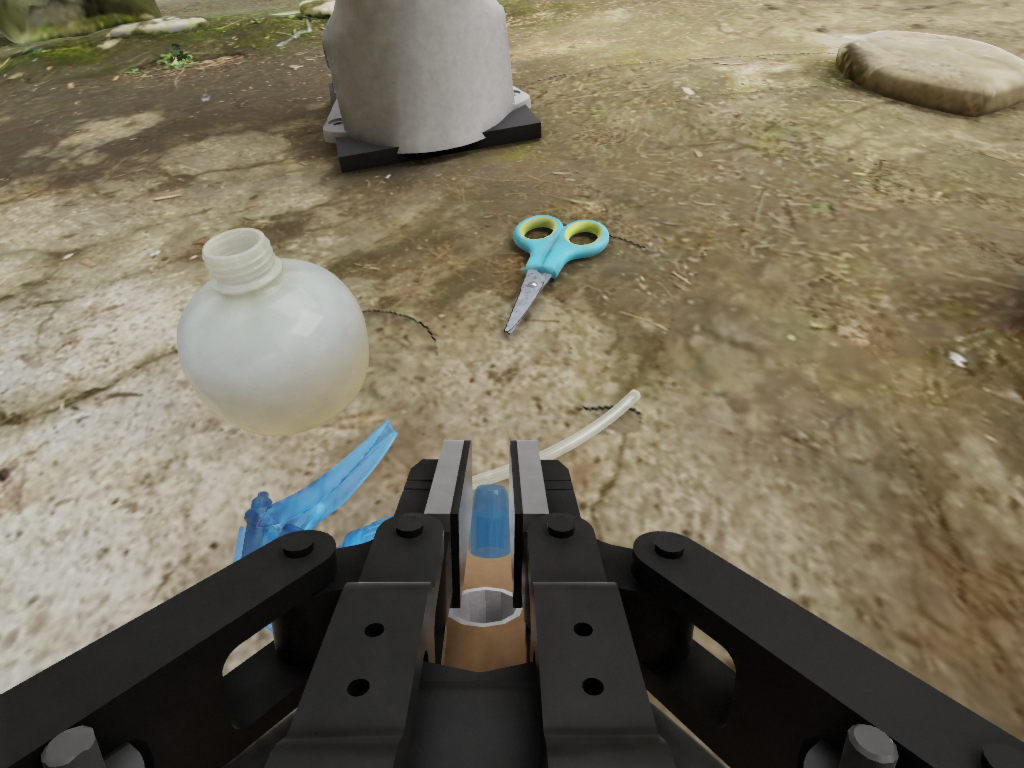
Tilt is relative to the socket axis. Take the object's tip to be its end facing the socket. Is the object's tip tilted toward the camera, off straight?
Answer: Yes.

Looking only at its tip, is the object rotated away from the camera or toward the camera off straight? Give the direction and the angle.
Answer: Toward the camera, 4°

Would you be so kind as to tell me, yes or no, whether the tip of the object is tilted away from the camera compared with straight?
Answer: No

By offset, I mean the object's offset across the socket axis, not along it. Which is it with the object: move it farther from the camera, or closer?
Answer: Move it closer to the camera, 2.0 mm.

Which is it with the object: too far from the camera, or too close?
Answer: Too far from the camera, 2.0 mm.

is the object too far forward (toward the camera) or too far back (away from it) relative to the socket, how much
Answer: too far back, 2.0 mm

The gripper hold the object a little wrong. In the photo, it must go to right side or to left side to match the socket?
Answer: Left side

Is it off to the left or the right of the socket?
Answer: right

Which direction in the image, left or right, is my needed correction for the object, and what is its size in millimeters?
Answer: Left, 1.6 mm
